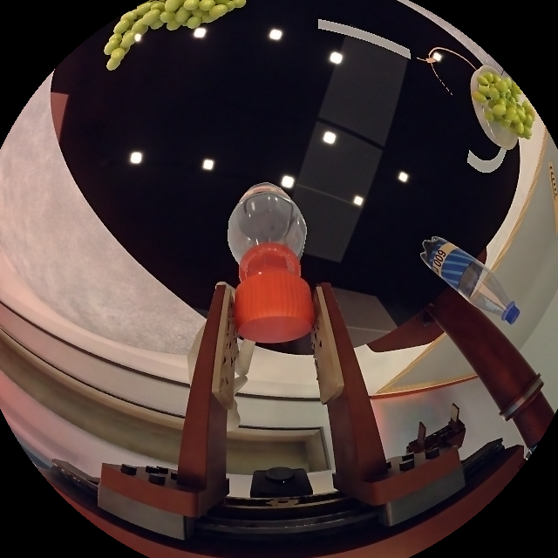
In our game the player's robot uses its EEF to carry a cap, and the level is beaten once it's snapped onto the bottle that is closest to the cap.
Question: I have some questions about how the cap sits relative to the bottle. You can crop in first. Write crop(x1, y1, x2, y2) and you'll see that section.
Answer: crop(220, 220, 360, 360)
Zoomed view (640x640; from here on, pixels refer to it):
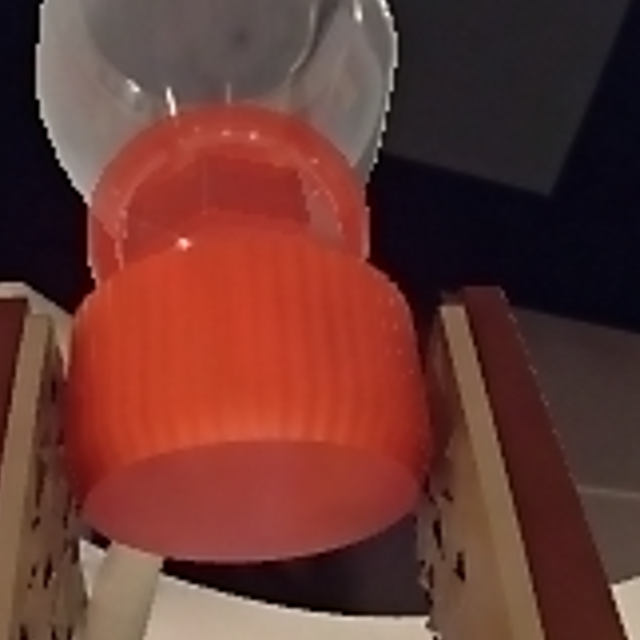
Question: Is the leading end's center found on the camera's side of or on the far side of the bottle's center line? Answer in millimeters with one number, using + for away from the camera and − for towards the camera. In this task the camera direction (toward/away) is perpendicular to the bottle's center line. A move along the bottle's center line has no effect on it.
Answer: -2.8
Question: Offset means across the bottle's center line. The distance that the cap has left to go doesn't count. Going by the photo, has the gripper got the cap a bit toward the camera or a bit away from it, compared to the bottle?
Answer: A bit toward the camera, 2.8 mm.
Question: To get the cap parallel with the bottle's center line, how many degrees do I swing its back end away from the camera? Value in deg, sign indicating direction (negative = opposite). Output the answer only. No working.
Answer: -25
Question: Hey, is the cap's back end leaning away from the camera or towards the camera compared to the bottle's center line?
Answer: away
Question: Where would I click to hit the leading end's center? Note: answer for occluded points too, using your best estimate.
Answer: [241, 341]
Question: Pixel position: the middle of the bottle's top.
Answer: [235, 320]
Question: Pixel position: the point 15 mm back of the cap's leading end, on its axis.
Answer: [251, 499]
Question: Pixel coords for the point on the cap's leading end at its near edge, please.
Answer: [231, 238]
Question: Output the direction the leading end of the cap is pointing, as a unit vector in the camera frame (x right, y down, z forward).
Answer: [-0.07, -0.81, 0.58]
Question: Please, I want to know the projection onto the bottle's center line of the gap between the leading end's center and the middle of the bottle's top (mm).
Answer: 7.7 mm
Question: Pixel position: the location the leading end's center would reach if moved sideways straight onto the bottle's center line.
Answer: [238, 367]
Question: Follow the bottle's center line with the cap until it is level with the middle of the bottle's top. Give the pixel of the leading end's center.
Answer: [237, 296]
